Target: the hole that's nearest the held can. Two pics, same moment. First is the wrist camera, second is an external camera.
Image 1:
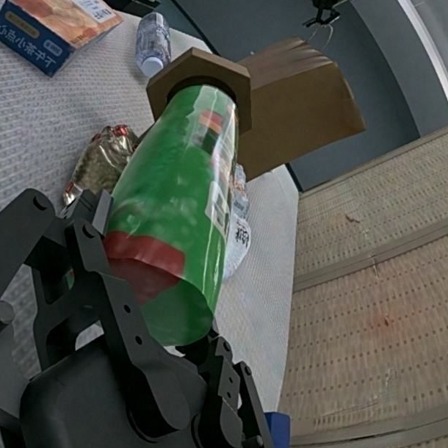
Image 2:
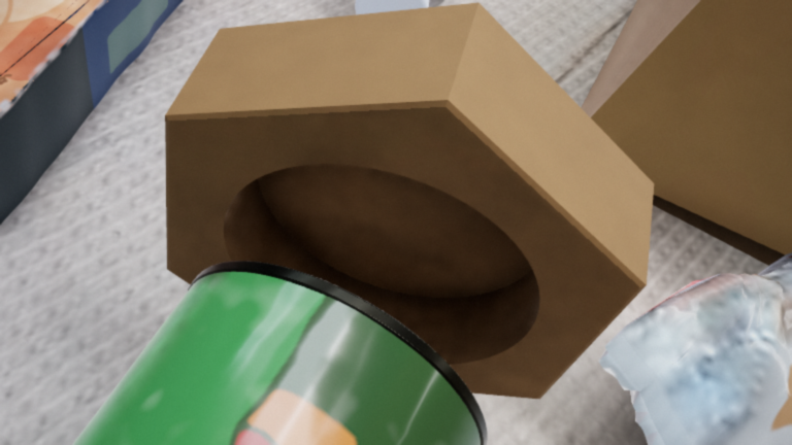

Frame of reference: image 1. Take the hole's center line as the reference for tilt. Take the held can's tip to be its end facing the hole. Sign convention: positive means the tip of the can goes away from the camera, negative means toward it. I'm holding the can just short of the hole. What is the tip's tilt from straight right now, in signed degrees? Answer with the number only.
8.0
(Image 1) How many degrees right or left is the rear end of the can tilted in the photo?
7.9° left.
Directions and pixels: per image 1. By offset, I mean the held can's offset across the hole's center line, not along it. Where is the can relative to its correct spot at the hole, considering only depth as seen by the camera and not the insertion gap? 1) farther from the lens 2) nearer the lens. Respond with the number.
2
